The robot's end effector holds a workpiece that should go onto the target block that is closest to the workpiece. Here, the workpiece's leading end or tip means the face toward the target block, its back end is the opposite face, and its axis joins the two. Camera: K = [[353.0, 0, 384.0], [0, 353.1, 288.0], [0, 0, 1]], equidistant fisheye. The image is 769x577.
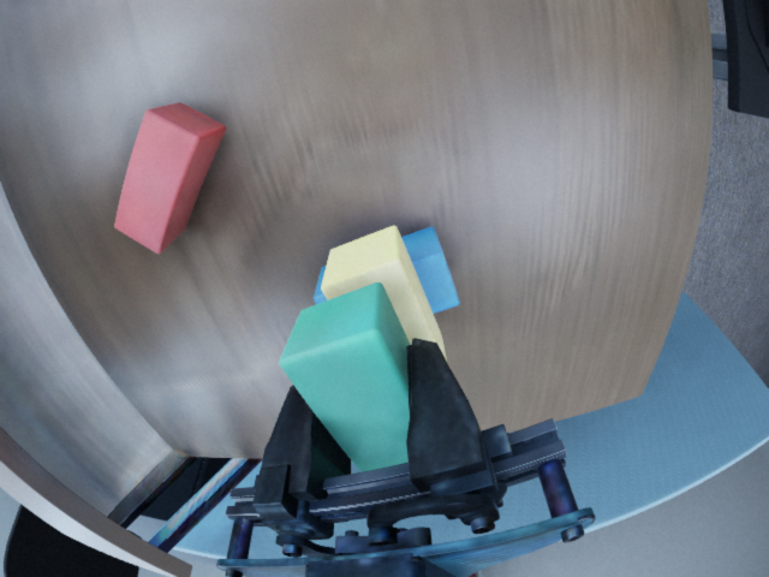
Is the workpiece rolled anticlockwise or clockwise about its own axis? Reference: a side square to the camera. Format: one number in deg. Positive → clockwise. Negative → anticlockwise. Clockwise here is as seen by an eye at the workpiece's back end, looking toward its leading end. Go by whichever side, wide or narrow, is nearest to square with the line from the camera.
-26.2
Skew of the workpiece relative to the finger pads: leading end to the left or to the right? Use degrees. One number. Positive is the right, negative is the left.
0.1
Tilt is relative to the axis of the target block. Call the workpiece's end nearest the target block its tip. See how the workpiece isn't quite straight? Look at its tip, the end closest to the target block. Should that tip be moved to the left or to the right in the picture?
Left
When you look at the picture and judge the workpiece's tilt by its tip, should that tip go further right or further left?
The tip should go further left.
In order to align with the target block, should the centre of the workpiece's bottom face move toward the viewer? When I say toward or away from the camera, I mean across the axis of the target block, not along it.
yes
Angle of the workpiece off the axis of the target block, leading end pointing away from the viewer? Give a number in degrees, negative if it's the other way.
7.0
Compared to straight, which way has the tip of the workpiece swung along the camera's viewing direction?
Away from the camera
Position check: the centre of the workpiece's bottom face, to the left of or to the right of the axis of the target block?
left
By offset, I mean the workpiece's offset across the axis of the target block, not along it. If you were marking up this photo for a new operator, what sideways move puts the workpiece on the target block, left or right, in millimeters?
Right, 6.4 mm
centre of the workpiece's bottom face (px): (375, 363)
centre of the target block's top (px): (392, 339)
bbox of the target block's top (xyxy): [317, 258, 451, 397]
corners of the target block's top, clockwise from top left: (317, 288), (400, 258), (451, 379), (386, 397)
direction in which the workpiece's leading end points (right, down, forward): [0.02, -0.44, 0.90]
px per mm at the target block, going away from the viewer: 2.0
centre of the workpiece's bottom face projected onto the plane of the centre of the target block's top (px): (375, 349)
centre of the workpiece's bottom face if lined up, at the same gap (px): (393, 354)
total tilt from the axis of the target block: 7.3°
